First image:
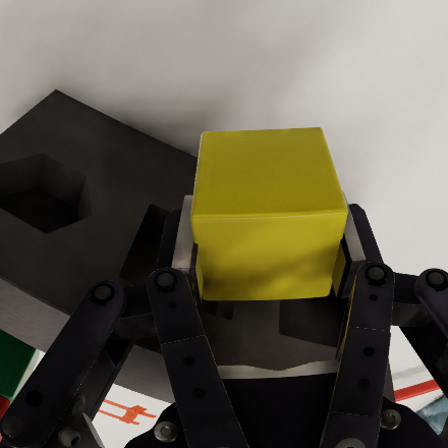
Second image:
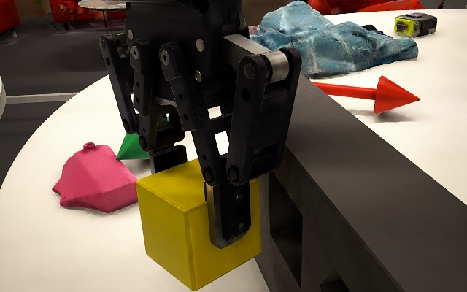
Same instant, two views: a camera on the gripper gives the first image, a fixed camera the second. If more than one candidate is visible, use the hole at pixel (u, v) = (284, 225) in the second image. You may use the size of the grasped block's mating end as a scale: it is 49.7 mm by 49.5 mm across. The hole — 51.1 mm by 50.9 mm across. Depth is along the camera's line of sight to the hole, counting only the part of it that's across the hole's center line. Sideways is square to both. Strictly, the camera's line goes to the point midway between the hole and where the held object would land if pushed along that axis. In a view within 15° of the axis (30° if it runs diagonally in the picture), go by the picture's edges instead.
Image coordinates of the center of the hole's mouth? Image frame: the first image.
[187, 258]

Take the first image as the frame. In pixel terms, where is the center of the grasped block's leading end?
[263, 255]

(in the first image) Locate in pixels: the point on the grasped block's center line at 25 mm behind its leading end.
[264, 215]

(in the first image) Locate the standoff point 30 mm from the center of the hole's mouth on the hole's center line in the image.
[212, 216]

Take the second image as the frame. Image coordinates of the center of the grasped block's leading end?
[233, 202]

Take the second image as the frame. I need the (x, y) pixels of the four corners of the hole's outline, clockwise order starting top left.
[268, 164], [302, 215], [301, 290], [269, 233]

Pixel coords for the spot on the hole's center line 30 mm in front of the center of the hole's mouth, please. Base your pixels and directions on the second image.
[232, 237]

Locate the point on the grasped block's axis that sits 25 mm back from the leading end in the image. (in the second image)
[200, 218]

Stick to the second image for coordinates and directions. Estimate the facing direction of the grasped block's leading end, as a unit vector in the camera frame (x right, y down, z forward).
[0.76, -0.28, 0.59]

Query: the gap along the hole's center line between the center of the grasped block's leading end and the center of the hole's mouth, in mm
22

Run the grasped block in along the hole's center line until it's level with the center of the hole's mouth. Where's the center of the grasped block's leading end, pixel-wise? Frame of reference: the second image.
[267, 195]

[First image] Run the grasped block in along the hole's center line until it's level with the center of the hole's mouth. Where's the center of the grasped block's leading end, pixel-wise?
[242, 282]

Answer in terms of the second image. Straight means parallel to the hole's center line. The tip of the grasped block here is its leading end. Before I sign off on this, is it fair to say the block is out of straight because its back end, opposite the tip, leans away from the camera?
No

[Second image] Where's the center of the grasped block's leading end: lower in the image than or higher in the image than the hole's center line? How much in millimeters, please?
19 mm higher

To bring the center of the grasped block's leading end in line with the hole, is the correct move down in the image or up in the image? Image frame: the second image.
Down

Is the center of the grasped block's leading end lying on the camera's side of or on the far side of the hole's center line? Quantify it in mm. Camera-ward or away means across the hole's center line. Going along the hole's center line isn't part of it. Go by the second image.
20 mm to the far side

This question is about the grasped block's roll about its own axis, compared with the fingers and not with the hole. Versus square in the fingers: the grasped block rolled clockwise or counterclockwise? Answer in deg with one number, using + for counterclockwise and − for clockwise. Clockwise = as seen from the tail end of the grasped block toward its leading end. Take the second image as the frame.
0

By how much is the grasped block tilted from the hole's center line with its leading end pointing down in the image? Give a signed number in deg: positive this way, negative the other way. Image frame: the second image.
-12

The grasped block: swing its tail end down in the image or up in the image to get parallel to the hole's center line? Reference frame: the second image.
Up

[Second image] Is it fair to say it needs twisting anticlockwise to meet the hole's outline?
No

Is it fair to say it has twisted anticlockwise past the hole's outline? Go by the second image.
Yes

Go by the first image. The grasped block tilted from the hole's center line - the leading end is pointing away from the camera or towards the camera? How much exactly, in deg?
13° away

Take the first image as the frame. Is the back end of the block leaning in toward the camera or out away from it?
toward
